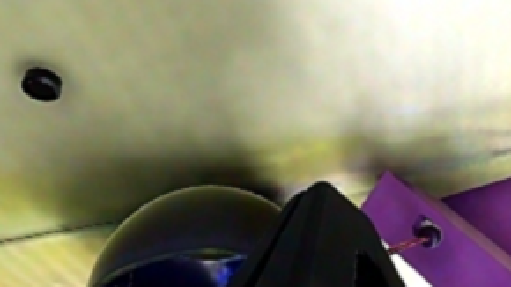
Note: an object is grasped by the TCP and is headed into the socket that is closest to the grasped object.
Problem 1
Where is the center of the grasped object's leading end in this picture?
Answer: (432, 234)
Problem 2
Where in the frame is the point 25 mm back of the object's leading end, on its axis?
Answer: (404, 241)
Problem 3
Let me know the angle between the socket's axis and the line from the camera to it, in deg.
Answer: 30
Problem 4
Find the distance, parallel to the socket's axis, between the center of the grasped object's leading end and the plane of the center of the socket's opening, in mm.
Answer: 3.7 mm
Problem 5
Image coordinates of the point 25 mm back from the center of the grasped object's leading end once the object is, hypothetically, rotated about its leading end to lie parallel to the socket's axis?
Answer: (384, 214)
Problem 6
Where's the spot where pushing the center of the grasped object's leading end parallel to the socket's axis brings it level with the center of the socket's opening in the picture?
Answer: (437, 236)
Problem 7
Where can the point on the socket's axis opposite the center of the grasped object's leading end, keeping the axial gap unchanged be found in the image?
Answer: (416, 225)
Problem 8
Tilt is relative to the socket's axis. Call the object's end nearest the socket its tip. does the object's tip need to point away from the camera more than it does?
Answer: no
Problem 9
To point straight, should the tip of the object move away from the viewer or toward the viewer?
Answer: toward
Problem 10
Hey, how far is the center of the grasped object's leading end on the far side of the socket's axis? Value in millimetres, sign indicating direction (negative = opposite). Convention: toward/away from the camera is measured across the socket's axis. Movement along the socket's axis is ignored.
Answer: -5.6
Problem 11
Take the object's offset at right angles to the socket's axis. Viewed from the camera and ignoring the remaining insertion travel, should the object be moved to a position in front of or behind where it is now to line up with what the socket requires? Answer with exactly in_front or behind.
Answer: behind
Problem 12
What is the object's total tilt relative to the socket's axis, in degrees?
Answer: 19
